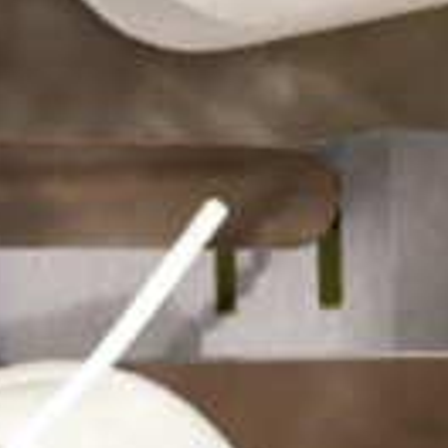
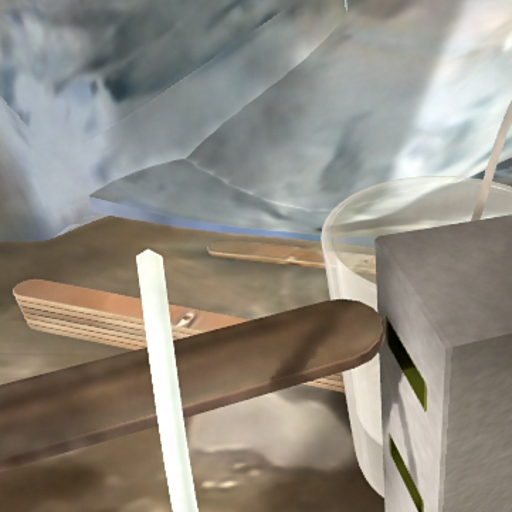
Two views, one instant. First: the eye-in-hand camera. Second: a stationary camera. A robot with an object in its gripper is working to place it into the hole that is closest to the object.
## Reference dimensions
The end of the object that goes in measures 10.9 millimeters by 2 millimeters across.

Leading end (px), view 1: [335, 198]
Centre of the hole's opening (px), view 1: [329, 241]
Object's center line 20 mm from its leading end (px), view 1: [162, 195]
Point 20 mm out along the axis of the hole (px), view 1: [165, 237]
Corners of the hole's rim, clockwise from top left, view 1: [317, 182], [339, 178], [341, 301], [319, 303]
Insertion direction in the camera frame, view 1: [0.90, 0.00, 0.43]
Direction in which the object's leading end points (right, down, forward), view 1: [0.93, 0.00, 0.36]
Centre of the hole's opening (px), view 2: [405, 362]
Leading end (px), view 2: [382, 321]
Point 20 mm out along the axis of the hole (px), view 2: [240, 400]
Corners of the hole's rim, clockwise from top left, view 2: [387, 318], [424, 382], [424, 408], [388, 344]
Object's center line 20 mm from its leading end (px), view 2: [217, 366]
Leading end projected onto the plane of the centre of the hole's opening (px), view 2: [393, 319]
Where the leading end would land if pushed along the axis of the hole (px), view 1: [347, 199]

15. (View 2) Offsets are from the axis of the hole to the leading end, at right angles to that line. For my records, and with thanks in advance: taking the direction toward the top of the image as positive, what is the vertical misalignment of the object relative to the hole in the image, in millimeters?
+5.5 mm

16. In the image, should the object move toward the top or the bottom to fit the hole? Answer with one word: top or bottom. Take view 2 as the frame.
bottom

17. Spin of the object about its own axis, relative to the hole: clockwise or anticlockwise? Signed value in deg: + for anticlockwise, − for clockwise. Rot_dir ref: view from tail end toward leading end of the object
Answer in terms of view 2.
-7

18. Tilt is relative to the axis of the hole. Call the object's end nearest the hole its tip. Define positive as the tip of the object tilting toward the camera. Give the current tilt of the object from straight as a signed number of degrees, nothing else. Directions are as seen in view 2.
3

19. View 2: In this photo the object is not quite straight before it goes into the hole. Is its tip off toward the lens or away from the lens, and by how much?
Toward the lens, 3°

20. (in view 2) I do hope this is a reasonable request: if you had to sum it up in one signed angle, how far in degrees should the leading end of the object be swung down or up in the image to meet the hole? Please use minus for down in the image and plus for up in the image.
-3°

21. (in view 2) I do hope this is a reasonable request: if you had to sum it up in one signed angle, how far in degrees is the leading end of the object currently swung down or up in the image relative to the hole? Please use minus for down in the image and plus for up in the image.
+3°
